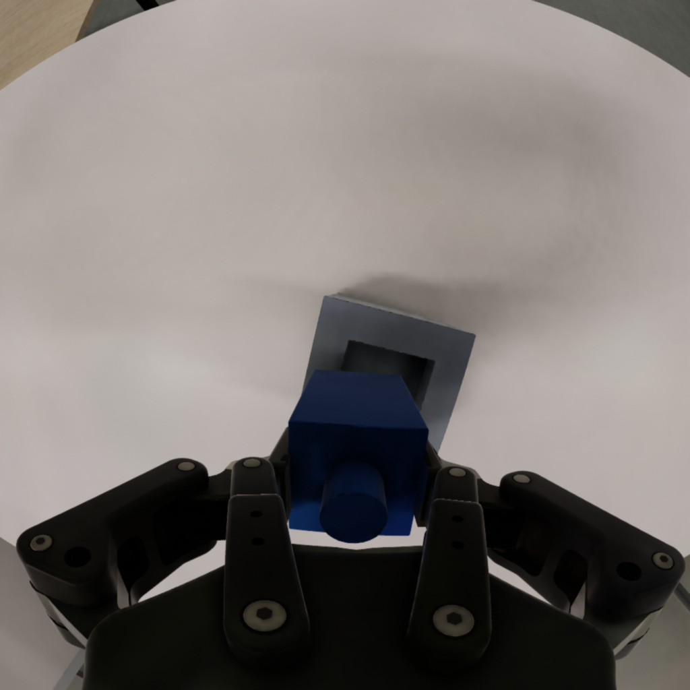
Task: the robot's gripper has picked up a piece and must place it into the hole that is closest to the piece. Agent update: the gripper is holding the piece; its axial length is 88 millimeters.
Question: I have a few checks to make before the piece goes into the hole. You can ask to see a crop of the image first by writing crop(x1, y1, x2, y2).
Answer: crop(170, 270, 480, 580)
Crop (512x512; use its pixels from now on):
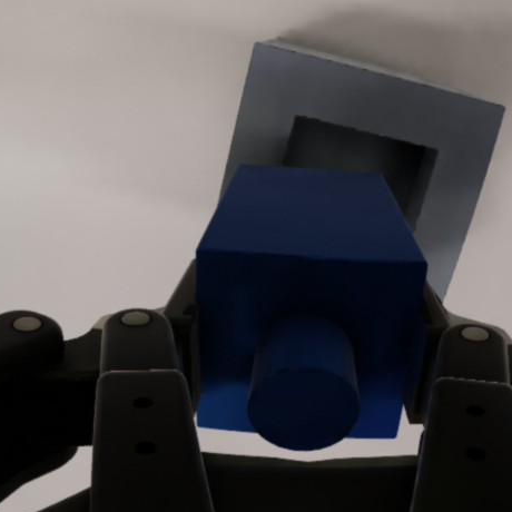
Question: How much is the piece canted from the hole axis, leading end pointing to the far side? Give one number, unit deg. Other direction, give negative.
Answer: 0
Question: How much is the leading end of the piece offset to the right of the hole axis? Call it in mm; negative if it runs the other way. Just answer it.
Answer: -15.8
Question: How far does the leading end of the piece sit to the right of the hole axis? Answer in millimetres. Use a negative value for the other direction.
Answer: -15.8
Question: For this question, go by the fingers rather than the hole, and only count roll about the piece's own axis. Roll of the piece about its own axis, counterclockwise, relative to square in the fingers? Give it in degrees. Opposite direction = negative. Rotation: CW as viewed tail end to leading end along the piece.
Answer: -1
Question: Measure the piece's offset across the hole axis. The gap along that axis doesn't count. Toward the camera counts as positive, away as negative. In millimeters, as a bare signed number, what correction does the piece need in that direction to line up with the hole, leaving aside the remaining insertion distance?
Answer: 3.0
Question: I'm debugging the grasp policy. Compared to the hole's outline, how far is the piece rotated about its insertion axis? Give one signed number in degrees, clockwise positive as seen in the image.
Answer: -10°
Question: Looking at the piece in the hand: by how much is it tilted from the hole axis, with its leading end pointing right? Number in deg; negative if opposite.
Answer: 0
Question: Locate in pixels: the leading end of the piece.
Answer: x=305, y=236
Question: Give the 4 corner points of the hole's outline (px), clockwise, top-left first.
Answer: x=295, y=114, x=438, y=149, x=397, y=282, x=261, y=252
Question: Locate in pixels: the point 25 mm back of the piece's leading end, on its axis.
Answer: x=305, y=268
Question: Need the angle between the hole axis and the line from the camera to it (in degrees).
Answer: 18°
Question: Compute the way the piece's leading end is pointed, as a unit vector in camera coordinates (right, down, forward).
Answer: [0.03, -0.16, 0.99]
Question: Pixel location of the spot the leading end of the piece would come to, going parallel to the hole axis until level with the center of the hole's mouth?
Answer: x=305, y=216
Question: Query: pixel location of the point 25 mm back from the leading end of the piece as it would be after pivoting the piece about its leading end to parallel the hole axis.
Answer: x=305, y=267
